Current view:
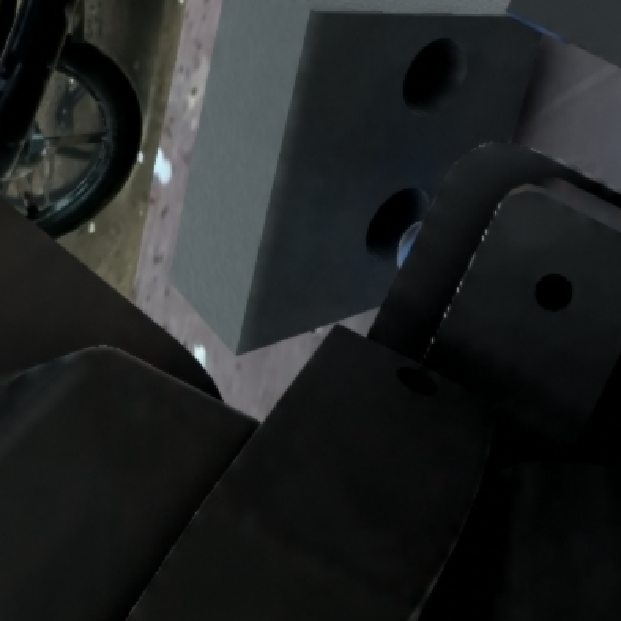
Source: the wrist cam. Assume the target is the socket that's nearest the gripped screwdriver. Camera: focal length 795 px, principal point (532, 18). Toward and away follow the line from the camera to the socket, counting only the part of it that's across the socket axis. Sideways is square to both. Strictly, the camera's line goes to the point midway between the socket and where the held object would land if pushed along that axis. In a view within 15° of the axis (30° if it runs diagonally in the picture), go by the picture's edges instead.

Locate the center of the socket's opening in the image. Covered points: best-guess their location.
(398, 224)
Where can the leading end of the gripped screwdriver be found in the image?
(411, 237)
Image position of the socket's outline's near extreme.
(378, 208)
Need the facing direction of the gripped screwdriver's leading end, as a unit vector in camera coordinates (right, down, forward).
[-0.75, -0.39, 0.53]
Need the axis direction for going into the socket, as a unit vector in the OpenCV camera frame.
[-0.73, -0.33, 0.60]
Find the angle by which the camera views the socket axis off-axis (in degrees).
53 degrees
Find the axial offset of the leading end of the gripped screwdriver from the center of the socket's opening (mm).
5.2 mm
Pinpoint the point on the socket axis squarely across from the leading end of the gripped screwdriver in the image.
(413, 235)
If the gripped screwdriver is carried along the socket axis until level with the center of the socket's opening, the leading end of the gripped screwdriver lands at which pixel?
(397, 226)
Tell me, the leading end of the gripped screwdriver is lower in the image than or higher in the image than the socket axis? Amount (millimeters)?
lower, 0.5 mm
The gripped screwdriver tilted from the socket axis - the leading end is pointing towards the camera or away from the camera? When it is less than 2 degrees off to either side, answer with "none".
towards
